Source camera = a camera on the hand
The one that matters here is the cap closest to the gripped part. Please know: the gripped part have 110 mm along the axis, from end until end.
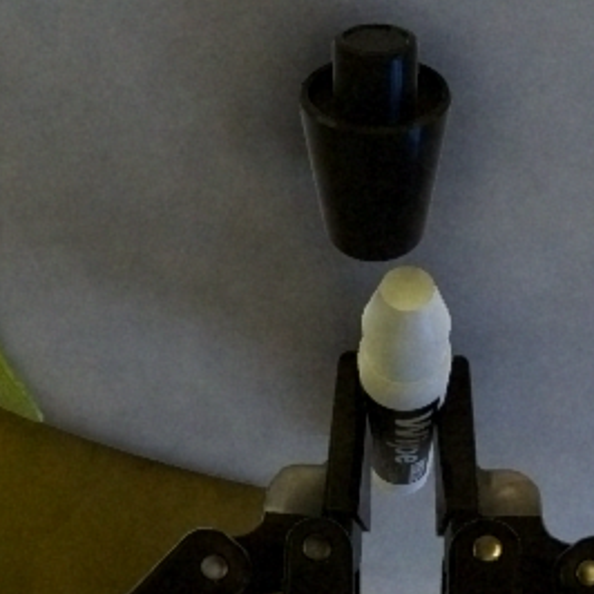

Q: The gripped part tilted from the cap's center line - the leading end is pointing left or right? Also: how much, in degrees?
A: left, 1°
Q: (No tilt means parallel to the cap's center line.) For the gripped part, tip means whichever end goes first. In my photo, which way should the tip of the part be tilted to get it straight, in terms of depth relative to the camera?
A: Away from the camera
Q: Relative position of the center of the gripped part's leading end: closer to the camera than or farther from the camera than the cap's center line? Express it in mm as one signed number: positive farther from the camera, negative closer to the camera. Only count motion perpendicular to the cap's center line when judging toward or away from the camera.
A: -8.1
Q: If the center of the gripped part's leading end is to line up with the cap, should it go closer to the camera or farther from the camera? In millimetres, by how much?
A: farther, 8.1 mm
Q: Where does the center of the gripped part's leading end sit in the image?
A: (407, 287)
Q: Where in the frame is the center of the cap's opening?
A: (375, 223)
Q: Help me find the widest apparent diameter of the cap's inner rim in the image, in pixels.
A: 97 px
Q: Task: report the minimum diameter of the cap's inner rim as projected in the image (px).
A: 68 px
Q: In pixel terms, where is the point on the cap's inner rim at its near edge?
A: (373, 260)
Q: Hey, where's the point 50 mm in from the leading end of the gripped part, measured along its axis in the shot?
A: (402, 408)
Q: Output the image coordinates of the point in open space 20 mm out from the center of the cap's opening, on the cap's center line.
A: (375, 302)
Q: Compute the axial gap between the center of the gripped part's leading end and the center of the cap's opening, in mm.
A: 5.0 mm
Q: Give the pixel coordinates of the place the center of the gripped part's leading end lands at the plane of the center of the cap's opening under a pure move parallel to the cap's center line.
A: (409, 265)
